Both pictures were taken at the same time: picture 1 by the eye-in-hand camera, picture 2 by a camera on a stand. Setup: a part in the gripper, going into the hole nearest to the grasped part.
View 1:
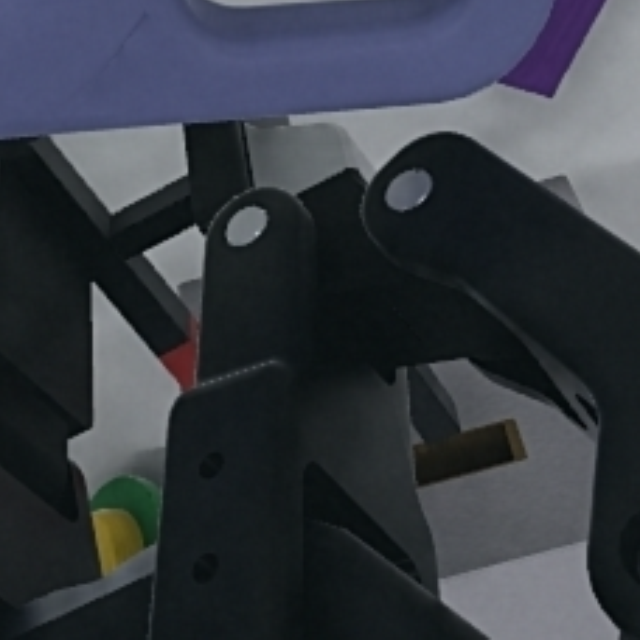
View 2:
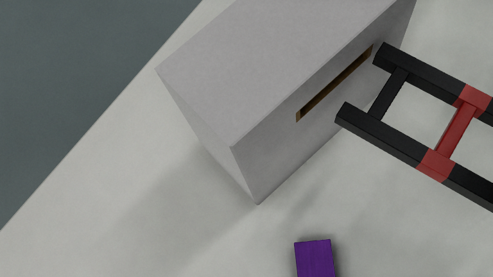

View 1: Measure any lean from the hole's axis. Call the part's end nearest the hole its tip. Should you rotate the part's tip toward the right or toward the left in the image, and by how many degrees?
Toward the left, 13.7°
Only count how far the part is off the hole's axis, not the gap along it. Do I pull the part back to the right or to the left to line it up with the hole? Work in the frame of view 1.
right
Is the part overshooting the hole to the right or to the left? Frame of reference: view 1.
left
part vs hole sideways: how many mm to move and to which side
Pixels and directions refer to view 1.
5.9 mm, right
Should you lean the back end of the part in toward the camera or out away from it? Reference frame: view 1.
toward
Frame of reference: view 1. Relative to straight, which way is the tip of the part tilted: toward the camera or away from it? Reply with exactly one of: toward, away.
toward
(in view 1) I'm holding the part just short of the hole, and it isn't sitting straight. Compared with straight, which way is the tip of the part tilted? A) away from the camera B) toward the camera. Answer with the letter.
B
